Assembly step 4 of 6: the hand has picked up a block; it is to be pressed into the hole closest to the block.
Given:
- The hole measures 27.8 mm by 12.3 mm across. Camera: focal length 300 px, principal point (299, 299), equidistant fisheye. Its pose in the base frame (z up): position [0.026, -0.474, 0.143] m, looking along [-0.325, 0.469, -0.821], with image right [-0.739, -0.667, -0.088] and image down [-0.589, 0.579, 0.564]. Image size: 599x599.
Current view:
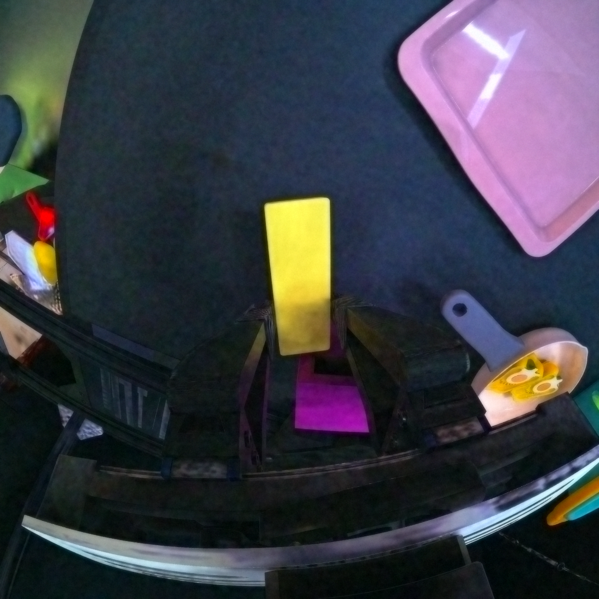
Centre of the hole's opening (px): (341, 366)
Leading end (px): (304, 348)
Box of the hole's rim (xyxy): [313, 356, 368, 376]
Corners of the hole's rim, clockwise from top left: (315, 356), (366, 359), (368, 376), (313, 373)
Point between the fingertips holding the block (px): (301, 300)
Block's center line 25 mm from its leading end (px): (301, 306)
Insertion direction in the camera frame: [-0.03, 0.82, 0.57]
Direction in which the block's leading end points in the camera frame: [0.06, 0.88, 0.48]
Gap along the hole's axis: 4.1 mm
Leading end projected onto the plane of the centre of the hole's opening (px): (303, 353)

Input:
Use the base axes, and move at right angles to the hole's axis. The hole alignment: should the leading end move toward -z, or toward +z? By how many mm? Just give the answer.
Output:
7.5 mm +z

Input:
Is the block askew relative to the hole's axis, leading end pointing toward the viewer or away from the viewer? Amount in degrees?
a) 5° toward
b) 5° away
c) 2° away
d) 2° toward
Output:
a

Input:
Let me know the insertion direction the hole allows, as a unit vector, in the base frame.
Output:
[-0.65, 0.76, 0.00]

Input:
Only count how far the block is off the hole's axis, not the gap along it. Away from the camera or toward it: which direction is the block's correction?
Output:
Toward the camera.

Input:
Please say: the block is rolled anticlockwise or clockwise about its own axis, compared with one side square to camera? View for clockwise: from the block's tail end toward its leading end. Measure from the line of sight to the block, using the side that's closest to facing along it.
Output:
Anticlockwise

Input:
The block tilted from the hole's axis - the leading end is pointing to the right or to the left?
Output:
Right

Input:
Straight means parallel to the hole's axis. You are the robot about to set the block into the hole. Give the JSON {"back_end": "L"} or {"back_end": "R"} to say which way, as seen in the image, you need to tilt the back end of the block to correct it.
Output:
{"back_end": "R"}

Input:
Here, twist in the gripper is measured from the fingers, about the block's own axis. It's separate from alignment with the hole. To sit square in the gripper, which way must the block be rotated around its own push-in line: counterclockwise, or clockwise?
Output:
It must be rotated clockwise, by 3 degrees.

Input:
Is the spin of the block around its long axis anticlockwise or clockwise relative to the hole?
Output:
Anticlockwise

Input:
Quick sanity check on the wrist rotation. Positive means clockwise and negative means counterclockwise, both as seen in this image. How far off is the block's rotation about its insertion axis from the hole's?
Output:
-12°

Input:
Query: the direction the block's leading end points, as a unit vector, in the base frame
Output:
[-0.71, 0.69, 0.09]
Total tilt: 8°
